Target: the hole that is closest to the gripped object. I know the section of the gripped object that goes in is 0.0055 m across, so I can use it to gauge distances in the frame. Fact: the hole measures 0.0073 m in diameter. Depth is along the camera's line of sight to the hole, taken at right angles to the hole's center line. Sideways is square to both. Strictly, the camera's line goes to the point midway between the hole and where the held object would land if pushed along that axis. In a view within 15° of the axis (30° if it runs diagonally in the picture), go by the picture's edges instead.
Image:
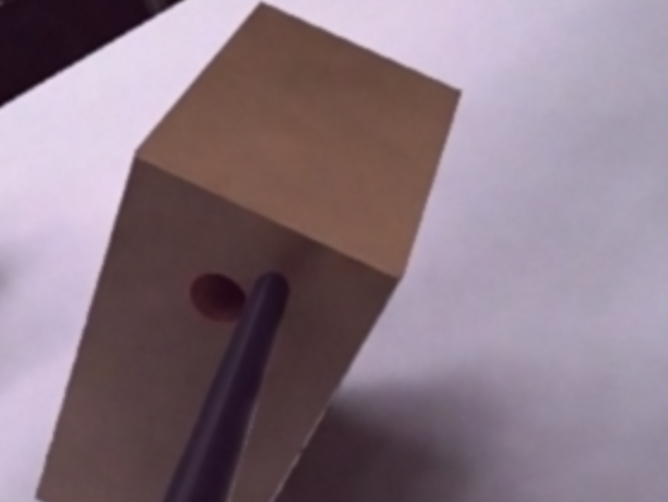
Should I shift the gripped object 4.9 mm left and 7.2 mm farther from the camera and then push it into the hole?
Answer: No. Tilt the gripped object's back end 4 degrees left and 3 degrees farther from the camera, pivoting on its leading end. Then make that move, and push it straight in.

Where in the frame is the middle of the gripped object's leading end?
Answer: [274, 279]

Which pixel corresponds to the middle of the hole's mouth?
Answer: [218, 298]

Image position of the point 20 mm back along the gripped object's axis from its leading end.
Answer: [234, 392]

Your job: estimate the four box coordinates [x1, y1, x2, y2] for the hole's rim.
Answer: [189, 273, 246, 322]

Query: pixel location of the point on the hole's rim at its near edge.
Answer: [228, 277]

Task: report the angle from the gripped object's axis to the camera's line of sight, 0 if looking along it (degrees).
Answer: 36

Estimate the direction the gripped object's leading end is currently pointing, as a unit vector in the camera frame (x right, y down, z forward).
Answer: [0.25, -0.57, 0.78]
